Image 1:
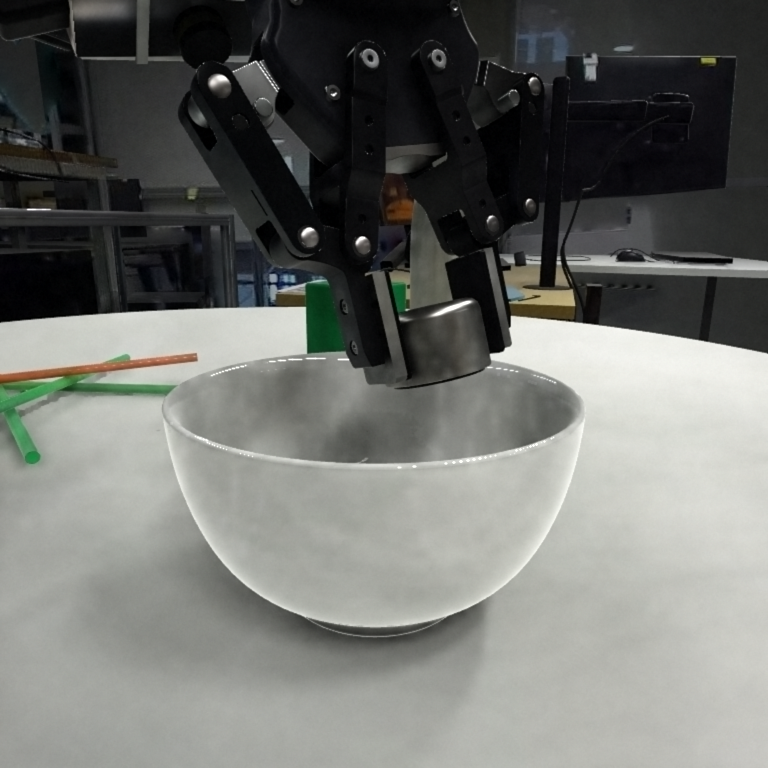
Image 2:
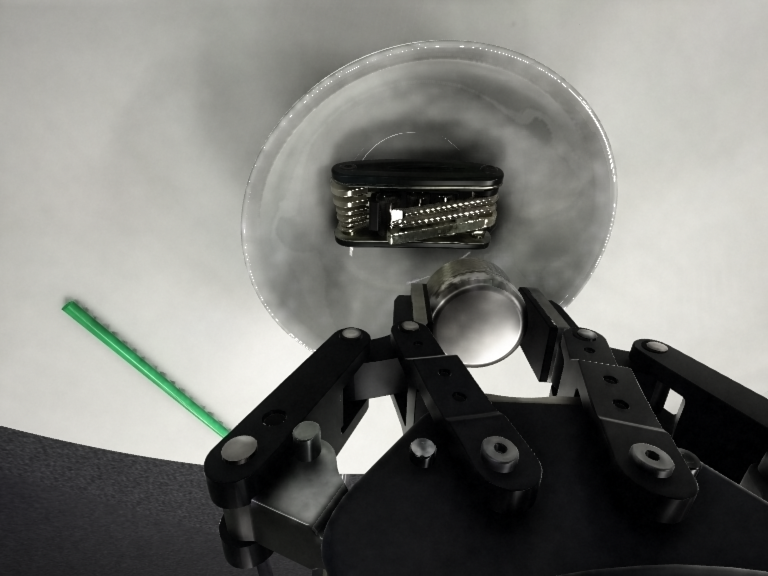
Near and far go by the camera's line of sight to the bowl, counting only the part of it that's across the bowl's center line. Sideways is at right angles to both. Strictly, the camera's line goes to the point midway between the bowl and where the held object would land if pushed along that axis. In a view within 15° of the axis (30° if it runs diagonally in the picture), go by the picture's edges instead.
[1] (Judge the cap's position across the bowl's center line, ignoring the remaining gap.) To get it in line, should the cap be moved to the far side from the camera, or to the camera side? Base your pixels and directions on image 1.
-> To the far side from the camera, 6.7 mm.
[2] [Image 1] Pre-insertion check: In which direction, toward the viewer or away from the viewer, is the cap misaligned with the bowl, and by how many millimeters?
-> Toward the viewer, 6.7 mm
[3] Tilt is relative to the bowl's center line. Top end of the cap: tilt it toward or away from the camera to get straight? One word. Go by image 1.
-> toward
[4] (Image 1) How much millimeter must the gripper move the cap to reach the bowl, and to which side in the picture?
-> 24.0 mm to the left
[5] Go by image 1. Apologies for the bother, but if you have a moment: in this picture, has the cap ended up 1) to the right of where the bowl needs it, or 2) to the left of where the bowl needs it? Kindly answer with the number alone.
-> 1
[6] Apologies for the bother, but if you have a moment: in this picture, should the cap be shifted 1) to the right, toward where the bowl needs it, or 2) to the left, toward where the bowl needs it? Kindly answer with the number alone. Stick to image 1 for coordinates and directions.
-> 2
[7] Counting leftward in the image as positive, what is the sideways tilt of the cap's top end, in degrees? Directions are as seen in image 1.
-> 13°
